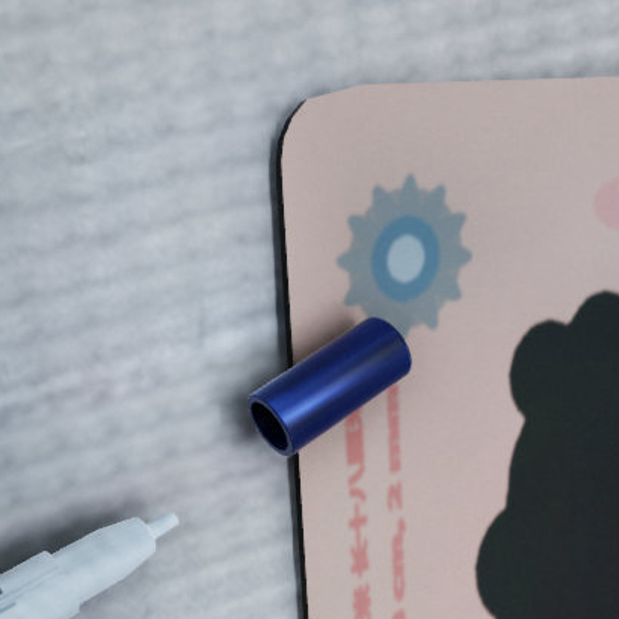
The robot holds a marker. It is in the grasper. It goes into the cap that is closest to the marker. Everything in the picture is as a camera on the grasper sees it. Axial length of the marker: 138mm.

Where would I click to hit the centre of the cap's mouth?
(269,426)
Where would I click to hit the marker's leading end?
(175,517)
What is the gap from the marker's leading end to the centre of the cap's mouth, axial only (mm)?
26.1
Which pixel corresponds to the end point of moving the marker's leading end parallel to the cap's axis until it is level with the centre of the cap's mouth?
(278,447)
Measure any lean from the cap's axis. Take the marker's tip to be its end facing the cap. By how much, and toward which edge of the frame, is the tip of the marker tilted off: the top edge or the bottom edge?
5° toward the bottom edge
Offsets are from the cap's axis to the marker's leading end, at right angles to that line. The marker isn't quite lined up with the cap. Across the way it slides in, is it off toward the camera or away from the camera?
away
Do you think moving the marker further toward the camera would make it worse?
No
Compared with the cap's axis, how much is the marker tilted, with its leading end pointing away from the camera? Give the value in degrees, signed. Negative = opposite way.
4
